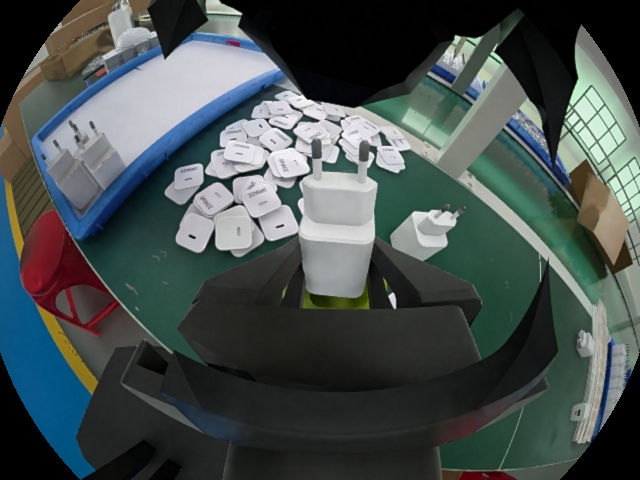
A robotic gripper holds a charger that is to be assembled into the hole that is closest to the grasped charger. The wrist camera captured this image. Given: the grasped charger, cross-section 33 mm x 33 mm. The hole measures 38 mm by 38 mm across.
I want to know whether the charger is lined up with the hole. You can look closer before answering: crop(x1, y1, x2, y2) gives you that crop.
crop(240, 100, 500, 360)
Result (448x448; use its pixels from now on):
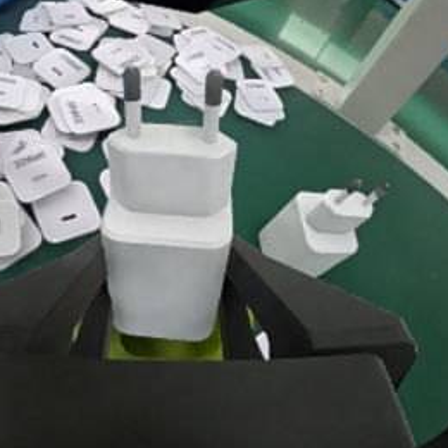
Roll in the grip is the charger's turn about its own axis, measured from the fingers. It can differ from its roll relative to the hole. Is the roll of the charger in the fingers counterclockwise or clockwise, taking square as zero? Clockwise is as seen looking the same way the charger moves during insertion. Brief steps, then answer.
Across its leading end, its midline runs from [118, 293] to [213, 302]
Square in the fingers, that would run from [118, 297] to [213, 298]
So it's rolled about 6° clockwise
Answer: Clockwise
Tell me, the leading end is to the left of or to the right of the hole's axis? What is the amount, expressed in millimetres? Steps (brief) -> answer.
Leading end at [166, 298], hole at [171, 307]
Gap along the axis ≈ 11.9 mm
Pushed straight in, it lands at [157, 307]
Its miss has a component of 13.4 px left
Scale that way ≈ 2.6 px/mm
Offset = 13.4 / 2.6 = 5.2 mm
Answer: 5.2 mm left
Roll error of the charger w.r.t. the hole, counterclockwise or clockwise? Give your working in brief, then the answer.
Across its leading end, its midline runs from [118, 293] to [213, 302]
Matched to the hole, that would run from [118, 299] to [213, 296]
So it's rolled about 9° clockwise
Answer: Clockwise
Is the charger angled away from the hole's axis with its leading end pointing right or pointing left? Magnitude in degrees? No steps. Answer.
12° right
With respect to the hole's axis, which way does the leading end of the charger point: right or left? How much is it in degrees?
12° right
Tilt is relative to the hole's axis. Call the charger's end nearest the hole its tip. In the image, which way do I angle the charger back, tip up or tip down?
Tip up
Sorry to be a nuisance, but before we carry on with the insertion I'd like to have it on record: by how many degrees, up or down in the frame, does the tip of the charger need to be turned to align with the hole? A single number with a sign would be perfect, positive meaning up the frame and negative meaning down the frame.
+20°
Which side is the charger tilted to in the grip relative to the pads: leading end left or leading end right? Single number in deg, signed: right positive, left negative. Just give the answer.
0
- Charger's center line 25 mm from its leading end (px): [168, 247]
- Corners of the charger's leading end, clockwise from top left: [126, 258], [215, 266], [212, 344], [109, 333]
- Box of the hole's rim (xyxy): [119, 256, 220, 359]
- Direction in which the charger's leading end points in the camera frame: [0.03, 0.71, 0.71]
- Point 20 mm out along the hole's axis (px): [187, 291]
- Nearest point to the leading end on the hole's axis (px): [180, 298]
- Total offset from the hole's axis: 5.2 mm
